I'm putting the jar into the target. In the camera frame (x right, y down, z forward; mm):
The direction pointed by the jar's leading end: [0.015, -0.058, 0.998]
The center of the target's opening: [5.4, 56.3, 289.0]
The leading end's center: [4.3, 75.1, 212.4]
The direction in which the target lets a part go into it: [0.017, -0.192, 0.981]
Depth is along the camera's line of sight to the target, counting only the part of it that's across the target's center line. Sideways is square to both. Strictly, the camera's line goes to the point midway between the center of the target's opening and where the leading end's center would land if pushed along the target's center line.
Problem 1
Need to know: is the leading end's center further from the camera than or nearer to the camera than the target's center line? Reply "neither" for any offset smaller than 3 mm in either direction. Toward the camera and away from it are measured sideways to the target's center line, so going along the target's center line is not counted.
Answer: Further
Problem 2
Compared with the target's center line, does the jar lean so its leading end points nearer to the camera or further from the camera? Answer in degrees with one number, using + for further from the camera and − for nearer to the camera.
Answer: 8
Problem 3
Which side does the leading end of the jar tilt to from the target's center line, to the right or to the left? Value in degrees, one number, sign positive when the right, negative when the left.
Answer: 0
